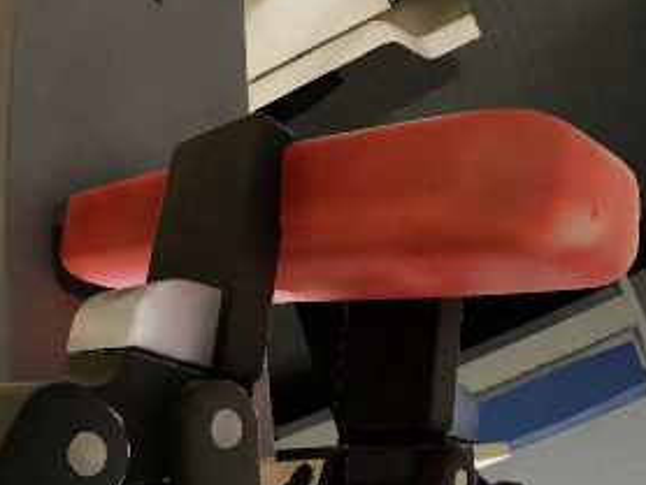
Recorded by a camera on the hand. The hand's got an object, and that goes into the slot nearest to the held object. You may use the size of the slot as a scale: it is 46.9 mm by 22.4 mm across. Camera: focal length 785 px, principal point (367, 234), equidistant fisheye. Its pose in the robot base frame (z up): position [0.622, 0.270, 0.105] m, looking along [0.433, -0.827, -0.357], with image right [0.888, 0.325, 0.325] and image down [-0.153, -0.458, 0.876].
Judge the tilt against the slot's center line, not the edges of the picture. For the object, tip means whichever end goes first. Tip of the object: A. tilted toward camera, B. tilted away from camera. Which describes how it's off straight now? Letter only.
B
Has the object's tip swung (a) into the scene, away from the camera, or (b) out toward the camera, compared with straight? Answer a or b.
a
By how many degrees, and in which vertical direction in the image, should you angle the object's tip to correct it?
5° down
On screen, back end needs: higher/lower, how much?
Higher, 5°
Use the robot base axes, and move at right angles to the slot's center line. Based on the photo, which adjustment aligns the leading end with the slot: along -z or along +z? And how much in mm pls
-z, 0.2 mm
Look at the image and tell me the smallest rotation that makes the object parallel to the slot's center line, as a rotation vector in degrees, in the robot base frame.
[-5, 4, -3]
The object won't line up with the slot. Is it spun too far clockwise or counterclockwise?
It's spun 8° too far clockwise.
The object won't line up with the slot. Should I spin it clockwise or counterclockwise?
Spin it 8° counterclockwise.
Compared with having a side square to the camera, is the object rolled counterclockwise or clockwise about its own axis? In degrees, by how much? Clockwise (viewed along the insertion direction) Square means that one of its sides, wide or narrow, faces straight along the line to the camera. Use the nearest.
clockwise, 17 deg
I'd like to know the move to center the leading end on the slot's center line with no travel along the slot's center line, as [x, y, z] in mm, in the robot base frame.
[0.1, 0.0, -0.2]
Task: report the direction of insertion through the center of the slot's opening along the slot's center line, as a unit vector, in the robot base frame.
[-0.43, -0.85, -0.30]
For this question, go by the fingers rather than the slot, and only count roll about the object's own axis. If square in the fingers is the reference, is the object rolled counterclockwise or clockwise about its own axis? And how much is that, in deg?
counterclockwise, 7 deg
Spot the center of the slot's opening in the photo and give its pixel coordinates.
(146, 251)
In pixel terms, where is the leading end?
(151, 251)
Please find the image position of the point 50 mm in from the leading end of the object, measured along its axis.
(306, 232)
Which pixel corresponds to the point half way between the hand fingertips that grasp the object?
(331, 185)
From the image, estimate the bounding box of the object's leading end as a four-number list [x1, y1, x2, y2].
[54, 183, 234, 310]
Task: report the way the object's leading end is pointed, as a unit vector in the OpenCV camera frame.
[-0.73, 0.08, 0.68]
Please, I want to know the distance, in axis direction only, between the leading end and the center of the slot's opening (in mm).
2.0 mm
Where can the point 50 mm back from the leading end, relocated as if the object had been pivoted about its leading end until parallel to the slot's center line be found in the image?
(315, 200)
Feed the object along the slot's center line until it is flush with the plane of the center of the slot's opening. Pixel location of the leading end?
(146, 252)
